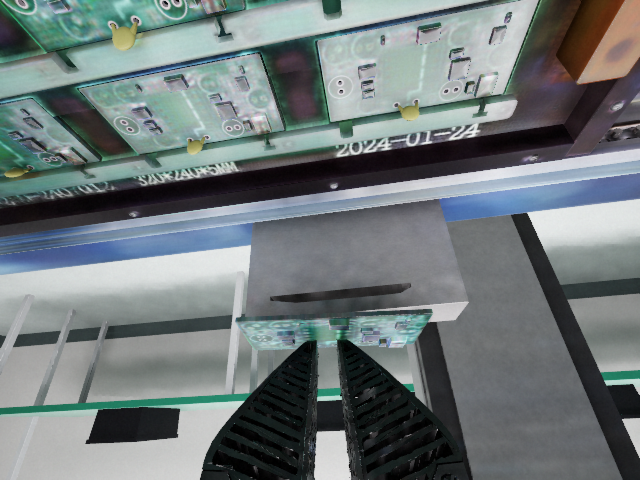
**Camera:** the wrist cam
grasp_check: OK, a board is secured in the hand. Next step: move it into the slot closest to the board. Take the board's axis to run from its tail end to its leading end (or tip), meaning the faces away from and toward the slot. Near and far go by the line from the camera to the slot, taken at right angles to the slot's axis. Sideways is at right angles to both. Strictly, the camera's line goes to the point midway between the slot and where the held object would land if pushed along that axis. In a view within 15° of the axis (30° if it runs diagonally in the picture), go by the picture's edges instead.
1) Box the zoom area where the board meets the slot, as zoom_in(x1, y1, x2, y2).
zoom_in(200, 120, 560, 480)
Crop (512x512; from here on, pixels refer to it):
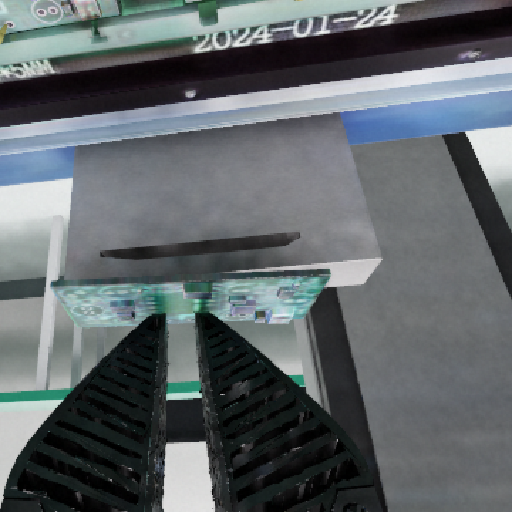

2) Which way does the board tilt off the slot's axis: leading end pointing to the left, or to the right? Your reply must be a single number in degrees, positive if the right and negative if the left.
-9

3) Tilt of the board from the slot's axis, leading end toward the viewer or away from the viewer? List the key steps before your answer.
Leading end at (190, 323)
30 mm back along its center line: (190, 284)
If it were straight, that would be at (174, 298)
The difference has a component of 6.7 px away from the viewer
At about 4.19 px/mm, that's 6.7 / 4.19 = 1.6 mm
Its tail end leans asin(1.6 / 30) = 3° that way, so its leading end points toward the viewer
Answer: toward

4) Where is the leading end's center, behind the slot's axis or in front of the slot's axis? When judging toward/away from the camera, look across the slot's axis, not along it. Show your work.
Leading end at (190, 323), slot at (197, 248)
Gap along the axis ≈ 7.0 mm
Pushed straight in, it lands at (193, 327)
Its miss has a component of 70.3 px toward the viewer
Scale that way ≈ 3.09 px/mm
Offset = 70.3 / 3.09 = 22.8 mm
Answer: in front

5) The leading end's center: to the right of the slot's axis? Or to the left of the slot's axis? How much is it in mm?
11.6 mm left

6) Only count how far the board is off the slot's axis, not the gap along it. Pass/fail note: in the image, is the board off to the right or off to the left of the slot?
Off to the left
